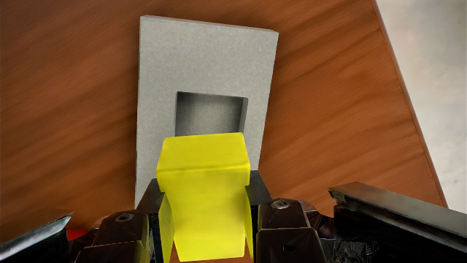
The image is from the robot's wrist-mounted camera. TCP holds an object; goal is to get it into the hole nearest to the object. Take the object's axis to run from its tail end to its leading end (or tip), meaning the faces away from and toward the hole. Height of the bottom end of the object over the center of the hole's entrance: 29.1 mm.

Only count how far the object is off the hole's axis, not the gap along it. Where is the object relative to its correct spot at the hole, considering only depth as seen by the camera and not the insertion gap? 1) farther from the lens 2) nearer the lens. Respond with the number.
1

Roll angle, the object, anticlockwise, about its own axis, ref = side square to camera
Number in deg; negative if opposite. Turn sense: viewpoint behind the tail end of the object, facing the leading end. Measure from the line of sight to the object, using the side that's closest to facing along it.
3

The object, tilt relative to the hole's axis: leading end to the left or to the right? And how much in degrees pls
1 degree right

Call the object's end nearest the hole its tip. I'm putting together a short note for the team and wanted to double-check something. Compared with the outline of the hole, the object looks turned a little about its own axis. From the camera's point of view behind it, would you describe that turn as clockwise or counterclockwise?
Counterclockwise

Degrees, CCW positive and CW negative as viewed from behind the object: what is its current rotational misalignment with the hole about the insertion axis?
9°

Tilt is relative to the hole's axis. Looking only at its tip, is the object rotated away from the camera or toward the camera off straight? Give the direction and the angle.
Toward the camera, 4°

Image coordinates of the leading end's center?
(208, 199)

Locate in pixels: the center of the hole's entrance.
(206, 157)

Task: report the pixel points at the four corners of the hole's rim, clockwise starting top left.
(175, 90), (248, 97), (232, 215), (168, 212)

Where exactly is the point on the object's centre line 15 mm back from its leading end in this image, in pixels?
(209, 222)

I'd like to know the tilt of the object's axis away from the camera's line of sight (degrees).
34

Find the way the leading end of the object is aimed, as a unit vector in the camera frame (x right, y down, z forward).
[-0.07, -0.40, 0.91]

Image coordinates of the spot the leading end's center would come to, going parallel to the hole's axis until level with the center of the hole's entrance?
(207, 168)

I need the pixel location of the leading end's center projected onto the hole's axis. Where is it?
(207, 187)
